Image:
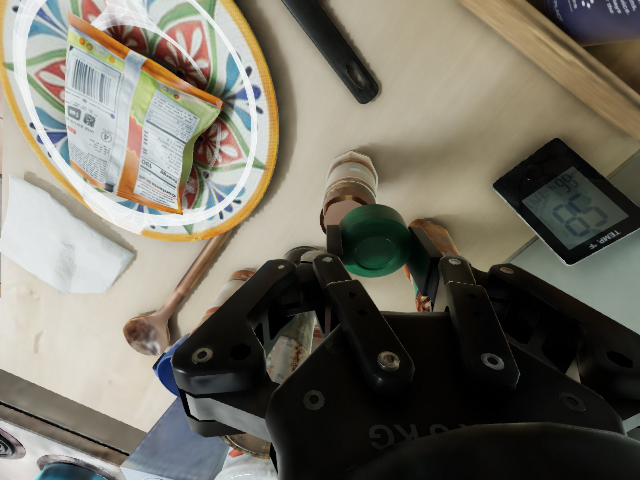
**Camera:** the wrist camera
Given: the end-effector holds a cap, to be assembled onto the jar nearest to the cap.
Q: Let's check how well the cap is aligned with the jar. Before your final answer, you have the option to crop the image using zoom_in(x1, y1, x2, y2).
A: zoom_in(310, 160, 450, 300)
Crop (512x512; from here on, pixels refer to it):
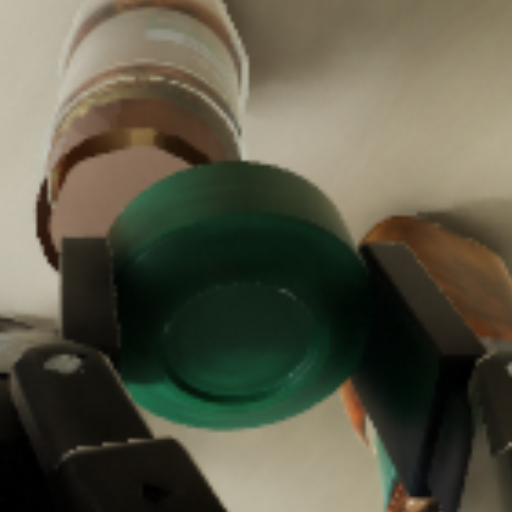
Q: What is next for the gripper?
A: Swing the cap's rear end 6 degrees left and 8 degrees closer to the camera, pivoting on its leading end. Move the cap 15 mm left. Then slide it straight on.
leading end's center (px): (223, 269)
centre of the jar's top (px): (132, 224)
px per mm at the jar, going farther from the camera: 5.1
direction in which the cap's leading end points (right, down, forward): [0.02, -0.60, 0.80]
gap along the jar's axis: 18 mm
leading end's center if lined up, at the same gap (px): (126, 270)
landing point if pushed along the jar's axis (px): (221, 222)
